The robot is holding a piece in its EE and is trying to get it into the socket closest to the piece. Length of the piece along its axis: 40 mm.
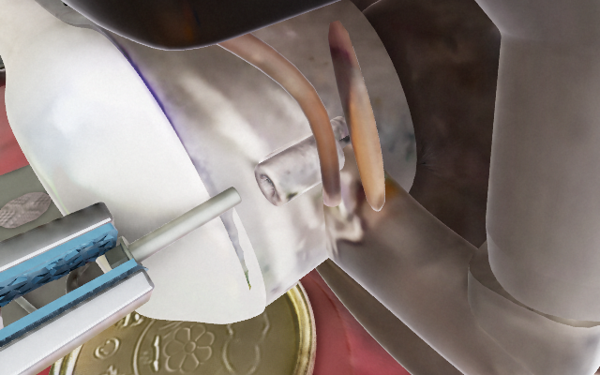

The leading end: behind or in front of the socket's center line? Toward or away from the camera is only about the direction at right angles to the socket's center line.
behind

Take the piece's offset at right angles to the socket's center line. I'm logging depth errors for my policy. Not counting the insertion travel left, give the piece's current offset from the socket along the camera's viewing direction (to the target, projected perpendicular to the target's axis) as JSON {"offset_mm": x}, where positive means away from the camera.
{"offset_mm": 7.5}

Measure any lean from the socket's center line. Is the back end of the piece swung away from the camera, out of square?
Yes

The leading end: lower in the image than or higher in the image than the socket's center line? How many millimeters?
2.4 mm higher

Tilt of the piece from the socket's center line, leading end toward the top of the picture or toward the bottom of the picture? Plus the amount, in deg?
1.8° up

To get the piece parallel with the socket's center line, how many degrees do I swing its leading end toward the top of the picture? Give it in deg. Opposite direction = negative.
-1.8

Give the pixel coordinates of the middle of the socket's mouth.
[267, 186]

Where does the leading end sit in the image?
[237, 193]

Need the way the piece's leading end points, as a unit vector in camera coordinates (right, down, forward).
[0.80, -0.49, 0.35]

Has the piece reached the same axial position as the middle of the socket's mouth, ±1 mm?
no

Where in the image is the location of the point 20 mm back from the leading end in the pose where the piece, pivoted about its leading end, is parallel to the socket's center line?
[178, 225]

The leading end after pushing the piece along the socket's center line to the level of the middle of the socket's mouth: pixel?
[256, 183]

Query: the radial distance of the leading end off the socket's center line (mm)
7.9
